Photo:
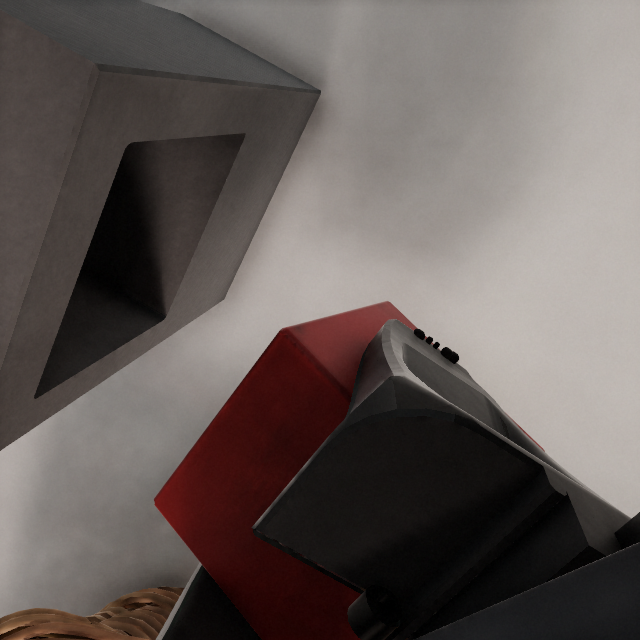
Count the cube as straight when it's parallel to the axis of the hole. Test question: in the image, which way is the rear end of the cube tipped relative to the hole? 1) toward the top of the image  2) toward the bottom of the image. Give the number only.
2
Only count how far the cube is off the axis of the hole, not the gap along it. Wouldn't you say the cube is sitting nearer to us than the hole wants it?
No
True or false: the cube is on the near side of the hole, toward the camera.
False
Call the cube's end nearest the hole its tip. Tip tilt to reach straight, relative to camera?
10° toward the camera.
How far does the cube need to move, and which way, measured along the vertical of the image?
11.5 mm toward the top
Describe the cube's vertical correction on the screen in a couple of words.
Move it up
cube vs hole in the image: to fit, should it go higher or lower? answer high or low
high
